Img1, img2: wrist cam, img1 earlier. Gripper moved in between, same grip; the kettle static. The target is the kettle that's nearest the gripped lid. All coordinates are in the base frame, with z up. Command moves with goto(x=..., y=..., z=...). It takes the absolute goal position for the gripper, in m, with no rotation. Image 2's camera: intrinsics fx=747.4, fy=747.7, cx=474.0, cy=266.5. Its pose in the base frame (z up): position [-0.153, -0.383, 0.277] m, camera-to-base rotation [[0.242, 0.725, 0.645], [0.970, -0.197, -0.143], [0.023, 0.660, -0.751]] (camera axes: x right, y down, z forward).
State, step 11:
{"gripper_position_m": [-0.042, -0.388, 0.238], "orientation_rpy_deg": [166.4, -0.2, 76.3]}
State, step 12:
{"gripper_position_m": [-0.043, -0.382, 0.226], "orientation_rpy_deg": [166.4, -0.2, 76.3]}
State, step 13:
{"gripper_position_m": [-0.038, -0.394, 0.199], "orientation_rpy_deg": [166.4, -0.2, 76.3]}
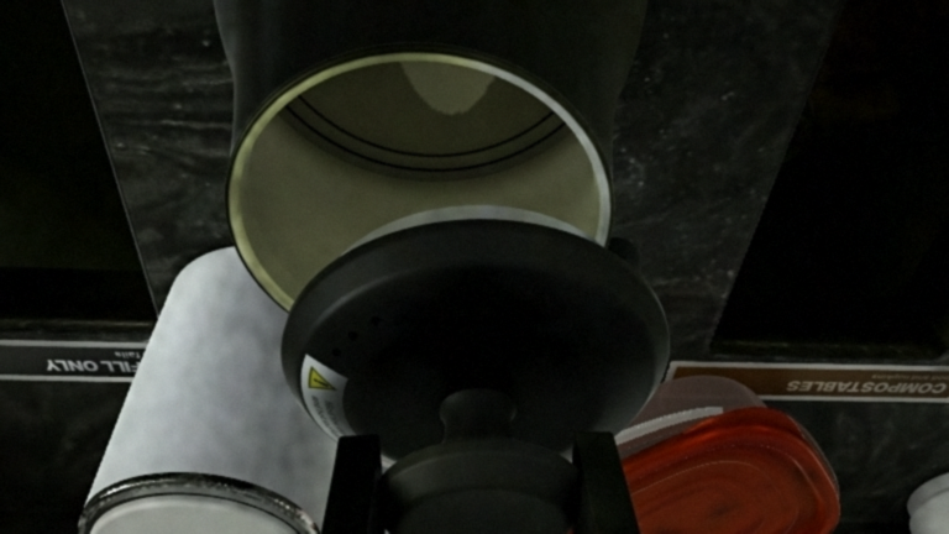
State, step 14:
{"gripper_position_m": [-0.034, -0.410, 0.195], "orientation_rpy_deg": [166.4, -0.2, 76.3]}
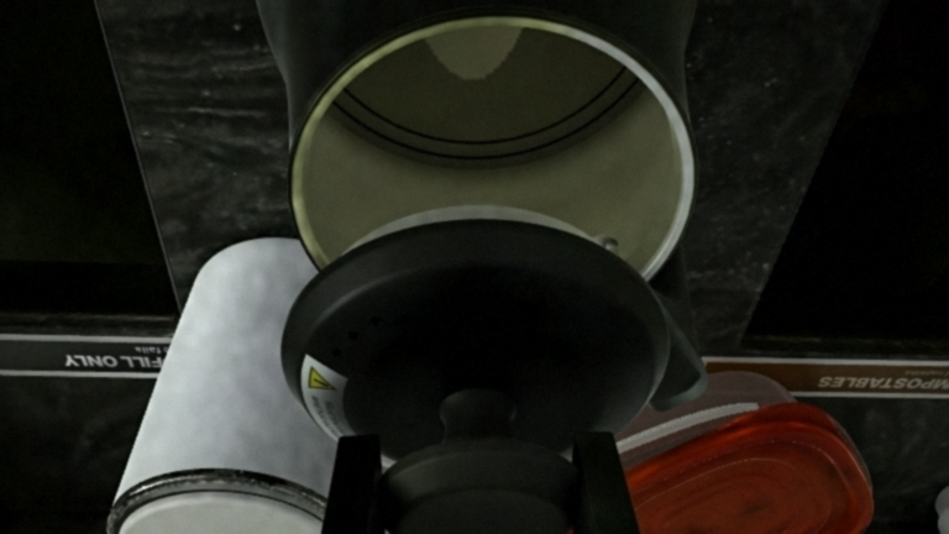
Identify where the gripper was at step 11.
[-0.042, -0.388, 0.238]

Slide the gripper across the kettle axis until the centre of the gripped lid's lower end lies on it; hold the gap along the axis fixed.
goto(x=-0.060, y=-0.400, z=0.195)
